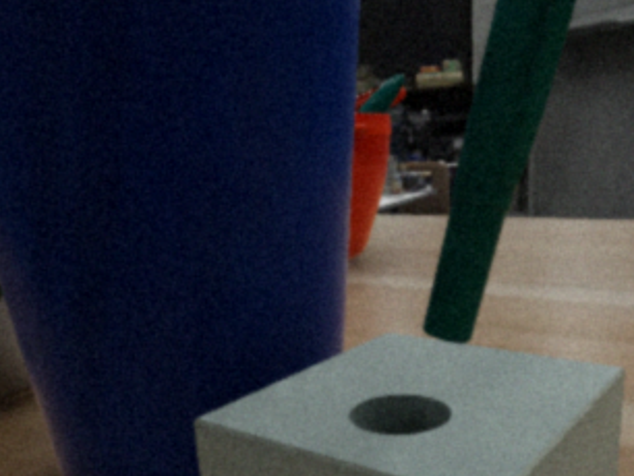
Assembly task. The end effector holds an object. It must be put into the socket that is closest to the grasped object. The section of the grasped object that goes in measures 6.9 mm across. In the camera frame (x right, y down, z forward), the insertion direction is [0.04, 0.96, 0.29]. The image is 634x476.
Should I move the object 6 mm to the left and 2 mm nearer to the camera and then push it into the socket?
Not yet. Tilt the object's top 15.0° to the left and 5.6° nearer to the camera, pivoting on its leading end. Then make that move, and slide it straight in.

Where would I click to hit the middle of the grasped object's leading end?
[445, 337]

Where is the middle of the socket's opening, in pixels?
[400, 413]

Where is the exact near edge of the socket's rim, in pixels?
[398, 434]

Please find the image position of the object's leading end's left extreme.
[421, 332]

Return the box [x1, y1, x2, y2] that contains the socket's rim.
[349, 394, 451, 434]

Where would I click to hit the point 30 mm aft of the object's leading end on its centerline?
[513, 80]

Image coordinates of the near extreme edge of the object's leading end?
[447, 343]

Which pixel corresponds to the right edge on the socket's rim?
[451, 412]

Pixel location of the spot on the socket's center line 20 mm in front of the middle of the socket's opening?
[395, 248]

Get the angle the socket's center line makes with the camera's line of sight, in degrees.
67.0°

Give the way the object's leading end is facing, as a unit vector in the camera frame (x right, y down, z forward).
[-0.23, 0.95, 0.21]

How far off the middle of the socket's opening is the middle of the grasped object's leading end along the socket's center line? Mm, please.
9 mm

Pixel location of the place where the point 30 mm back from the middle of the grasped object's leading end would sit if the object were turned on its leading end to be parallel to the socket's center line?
[443, 69]

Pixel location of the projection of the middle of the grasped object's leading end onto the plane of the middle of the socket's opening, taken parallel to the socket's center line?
[446, 405]
